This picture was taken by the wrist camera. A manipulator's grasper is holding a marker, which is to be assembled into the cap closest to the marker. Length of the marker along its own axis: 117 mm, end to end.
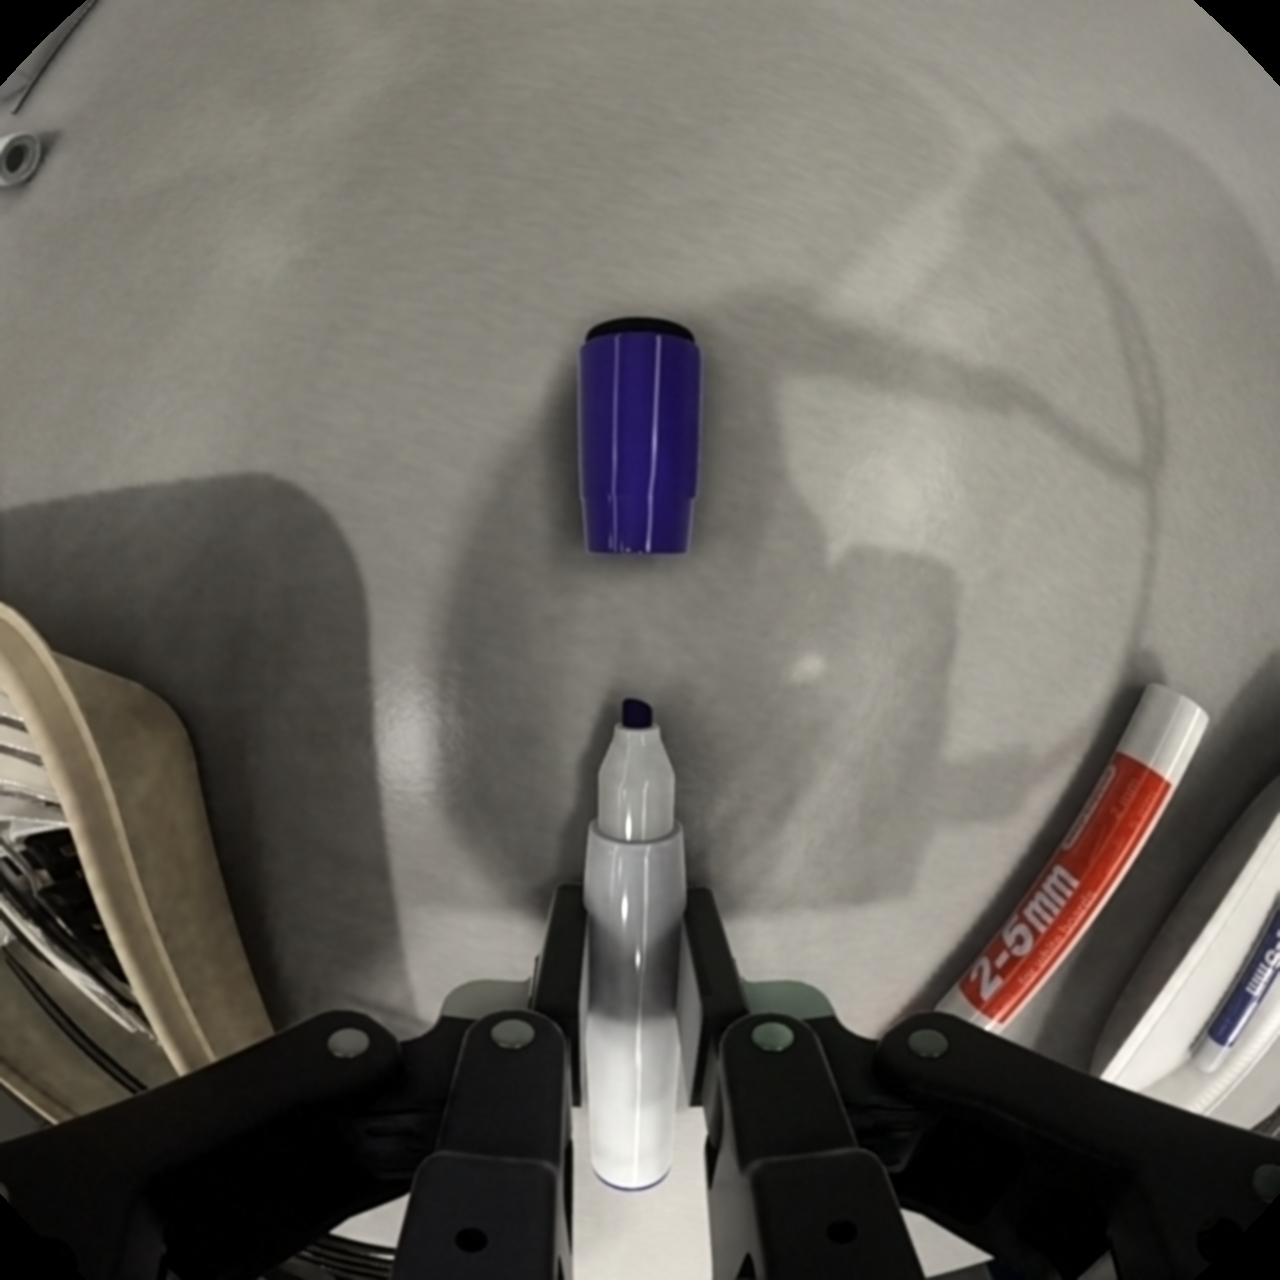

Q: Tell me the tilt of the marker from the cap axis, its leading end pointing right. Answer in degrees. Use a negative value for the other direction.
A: 0
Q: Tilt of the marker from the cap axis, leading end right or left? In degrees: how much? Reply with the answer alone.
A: 0°
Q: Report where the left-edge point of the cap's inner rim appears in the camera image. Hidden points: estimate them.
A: (593, 552)
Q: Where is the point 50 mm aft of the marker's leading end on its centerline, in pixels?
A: (631, 966)
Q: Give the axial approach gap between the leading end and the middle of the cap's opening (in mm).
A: 21.9 mm
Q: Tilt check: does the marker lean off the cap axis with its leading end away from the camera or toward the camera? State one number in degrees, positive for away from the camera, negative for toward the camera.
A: 4
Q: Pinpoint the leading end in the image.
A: (634, 697)
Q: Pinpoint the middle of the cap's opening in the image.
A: (637, 552)
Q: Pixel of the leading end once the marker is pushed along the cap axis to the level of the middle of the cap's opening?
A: (636, 552)
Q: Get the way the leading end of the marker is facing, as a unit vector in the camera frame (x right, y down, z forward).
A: [0.01, -1.00, -0.09]
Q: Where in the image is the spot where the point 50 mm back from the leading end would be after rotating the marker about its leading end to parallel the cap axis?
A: (632, 954)
